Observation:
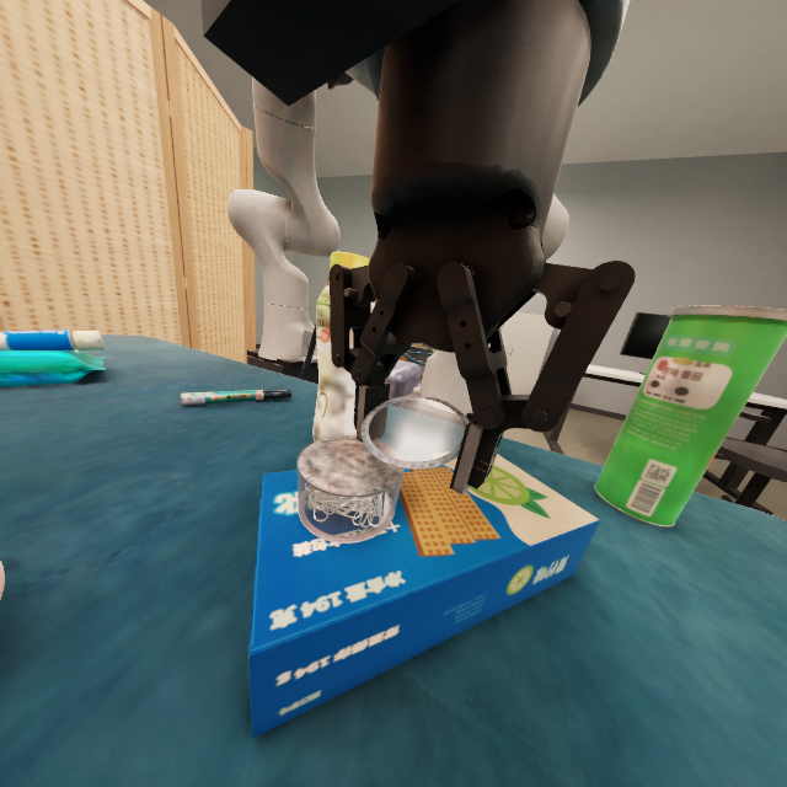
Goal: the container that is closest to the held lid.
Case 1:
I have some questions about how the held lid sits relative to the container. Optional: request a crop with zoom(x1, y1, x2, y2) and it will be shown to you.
zoom(230, 300, 590, 660)
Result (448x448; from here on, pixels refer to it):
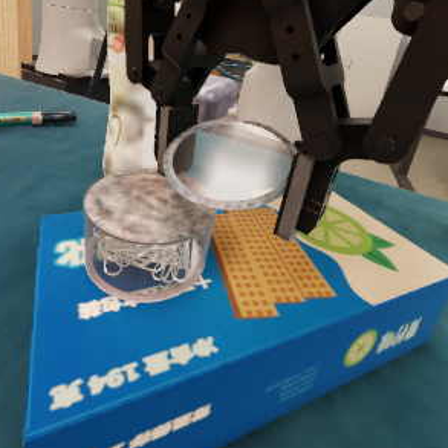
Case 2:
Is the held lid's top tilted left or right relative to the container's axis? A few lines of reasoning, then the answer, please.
Leading end at (230, 165)
10 mm back along its center line: (230, 148)
If it were straight, that would be at (234, 145)
The difference has a component of 4.0 px left
At about 2.23 px/mm, that's 4.0 / 2.23 = 1.8 mm
Its top leans asin(1.8 / 10) = 10° that way, so its leading end points right
So: left
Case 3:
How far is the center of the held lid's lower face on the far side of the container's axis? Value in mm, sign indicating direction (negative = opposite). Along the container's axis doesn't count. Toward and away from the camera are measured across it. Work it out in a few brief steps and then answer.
Leading end at (230, 165), container at (153, 198)
Gap along the axis ≈ 16.8 mm
Pushed straight on, it lands at (224, 196)
Its miss has a component of 12.0 px to the far side
Scale that way ≈ 1.19 px/mm
Offset = 12.0 / 1.19 = 10.1 mm
So: 10.1
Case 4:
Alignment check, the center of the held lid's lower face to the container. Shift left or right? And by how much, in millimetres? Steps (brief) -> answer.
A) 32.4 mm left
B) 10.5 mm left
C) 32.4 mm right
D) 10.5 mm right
Leading end at (230, 165), container at (153, 198)
Gap along the axis ≈ 16.8 mm
Pushed straight on, it lands at (224, 196)
Its miss has a component of 70.2 px right
Scale that way ≈ 2.17 px/mm
Offset = 70.2 / 2.17 = 32.4 mm
So: A
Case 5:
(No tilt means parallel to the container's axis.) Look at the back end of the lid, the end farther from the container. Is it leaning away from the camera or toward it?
Toward it
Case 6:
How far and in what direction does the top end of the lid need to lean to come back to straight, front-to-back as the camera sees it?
17° away from the camera
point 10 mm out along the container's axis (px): (155, 178)
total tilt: 20°
